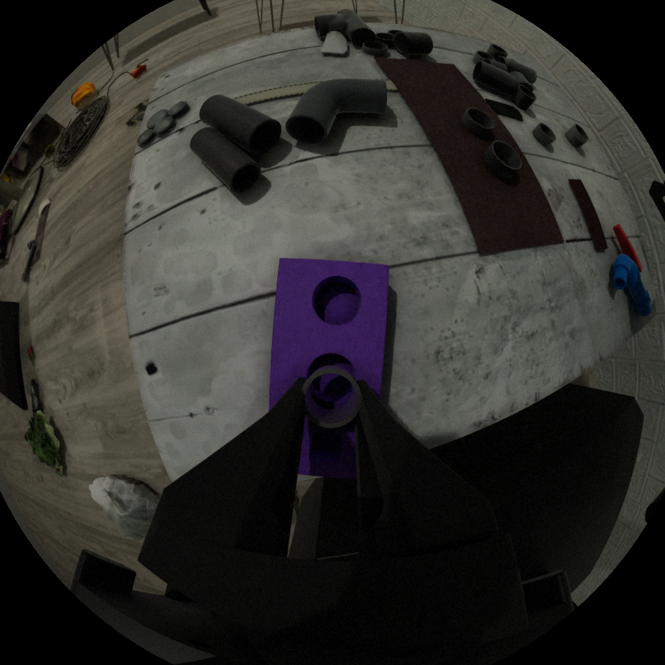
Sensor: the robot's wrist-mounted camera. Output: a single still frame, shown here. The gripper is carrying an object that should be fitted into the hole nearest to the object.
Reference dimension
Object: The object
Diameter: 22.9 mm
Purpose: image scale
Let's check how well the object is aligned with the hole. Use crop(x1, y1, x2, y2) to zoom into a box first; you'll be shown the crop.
crop(240, 330, 380, 470)
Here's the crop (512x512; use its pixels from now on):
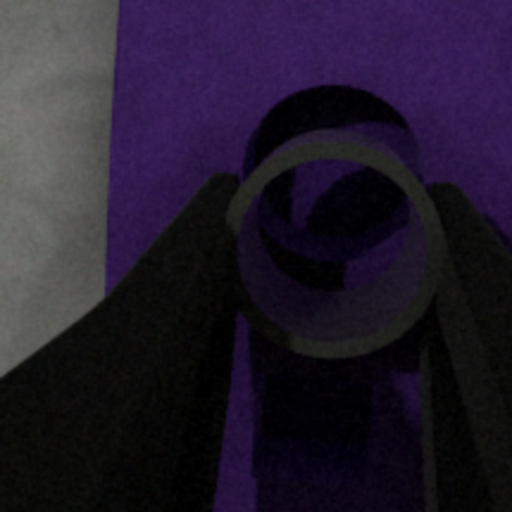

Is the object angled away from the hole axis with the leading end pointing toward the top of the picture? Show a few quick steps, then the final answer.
Leading end at [333, 217]
20 mm back along its center line: [332, 245]
If it were straight, that would be at [328, 257]
The difference has a component of 12.2 px toward the top of the picture
At about 8.98 px/mm, that's 12.2 / 8.98 = 1.4 mm
Its rear end leans asin(1.4 / 20) = 4° that way, so its leading end points toward the bottom of the picture
Answer: No

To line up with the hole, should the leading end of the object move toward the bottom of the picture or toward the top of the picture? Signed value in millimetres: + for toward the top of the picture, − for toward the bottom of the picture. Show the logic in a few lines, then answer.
Leading end at [333, 217], hole at [332, 174]
Gap along the axis ≈ 3.2 mm
Pushed straight in, it lands at [333, 212]
Its miss has a component of 37.6 px toward the bottom of the picture
Scale that way ≈ 7.45 px/mm
Offset = 37.6 / 7.45 = 5.0 mm
Answer: +5.0
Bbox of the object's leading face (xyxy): [243, 129, 422, 303]
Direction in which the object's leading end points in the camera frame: [0.00, 0.08, 1.00]
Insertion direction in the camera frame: [0.02, 0.01, 1.00]
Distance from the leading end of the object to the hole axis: 5.1 mm
